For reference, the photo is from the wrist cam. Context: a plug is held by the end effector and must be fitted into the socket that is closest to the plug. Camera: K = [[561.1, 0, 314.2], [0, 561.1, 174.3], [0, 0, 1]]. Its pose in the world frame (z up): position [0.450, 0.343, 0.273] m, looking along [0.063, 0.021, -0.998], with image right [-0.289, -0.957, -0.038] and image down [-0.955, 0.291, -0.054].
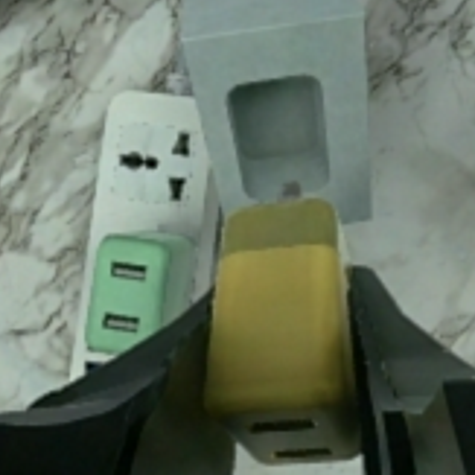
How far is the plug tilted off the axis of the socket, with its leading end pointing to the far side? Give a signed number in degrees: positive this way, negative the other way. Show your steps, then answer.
Leading end at (295, 197)
50 mm back along its center line: (292, 380)
If it were straight, that would be at (327, 348)
The difference has a component of 31.7 px to the far side
At about 2.98 px/mm, that's 31.7 / 2.98 = 10.6 mm
Its rear end leans asin(10.6 / 50) = 12° that way, so its leading end points to the near side
Answer: -12
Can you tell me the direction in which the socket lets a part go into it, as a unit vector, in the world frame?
[0.64, 0.00, -0.77]
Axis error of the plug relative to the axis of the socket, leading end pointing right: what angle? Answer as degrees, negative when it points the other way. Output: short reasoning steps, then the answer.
Leading end at (295, 197)
50 mm back along its center line: (292, 380)
If it were straight, that would be at (327, 348)
The difference has a component of 42.3 px left
At about 4.85 px/mm, that's 42.3 / 4.85 = 8.7 mm
Its rear end leans asin(8.7 / 50) = 10° that way, so its leading end points right
Answer: 10
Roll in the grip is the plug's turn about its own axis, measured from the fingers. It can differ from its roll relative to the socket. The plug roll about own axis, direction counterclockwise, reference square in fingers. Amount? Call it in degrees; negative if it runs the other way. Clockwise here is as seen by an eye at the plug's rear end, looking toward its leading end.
6
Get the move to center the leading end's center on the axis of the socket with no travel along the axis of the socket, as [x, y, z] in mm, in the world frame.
[-2.7, 1.3, -2.2]
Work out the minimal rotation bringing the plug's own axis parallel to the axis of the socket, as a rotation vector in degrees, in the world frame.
[9, 11, 7]
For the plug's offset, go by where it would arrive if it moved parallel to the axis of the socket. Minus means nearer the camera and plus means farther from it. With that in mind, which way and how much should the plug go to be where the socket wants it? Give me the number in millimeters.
+3.6 mm
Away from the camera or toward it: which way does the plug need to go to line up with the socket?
away
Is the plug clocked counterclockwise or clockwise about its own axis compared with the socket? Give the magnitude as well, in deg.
7 degrees counterclockwise
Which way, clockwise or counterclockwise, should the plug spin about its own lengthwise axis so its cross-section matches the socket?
Clockwise
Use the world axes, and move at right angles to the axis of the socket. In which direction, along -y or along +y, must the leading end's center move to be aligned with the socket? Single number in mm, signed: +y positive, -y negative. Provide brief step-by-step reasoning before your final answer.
Move right ≈ -0.9 mm, along [-0.09, -0.99, -0.07]
Move to the far side ≈ 3.6 mm, along [-0.77, 0.11, -0.63]
y: -0.9 × -0.99 + 3.6 × 0.11 = 1.3 mm
Answer: 1.3
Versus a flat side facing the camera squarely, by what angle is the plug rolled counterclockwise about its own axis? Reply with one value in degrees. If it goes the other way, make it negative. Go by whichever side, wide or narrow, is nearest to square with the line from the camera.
13
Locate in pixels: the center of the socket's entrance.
(281, 141)
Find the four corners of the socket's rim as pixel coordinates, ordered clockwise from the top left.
(222, 86), (320, 71), (331, 188), (246, 202)
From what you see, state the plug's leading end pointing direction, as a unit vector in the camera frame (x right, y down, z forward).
[-0.01, -0.75, 0.66]
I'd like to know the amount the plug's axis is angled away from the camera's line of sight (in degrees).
51
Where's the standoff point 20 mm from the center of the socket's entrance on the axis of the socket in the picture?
(288, 176)
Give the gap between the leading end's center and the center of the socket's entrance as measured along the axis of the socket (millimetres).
35.7
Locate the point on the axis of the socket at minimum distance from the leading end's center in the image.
(294, 208)
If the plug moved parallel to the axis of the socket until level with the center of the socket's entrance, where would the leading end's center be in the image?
(281, 131)
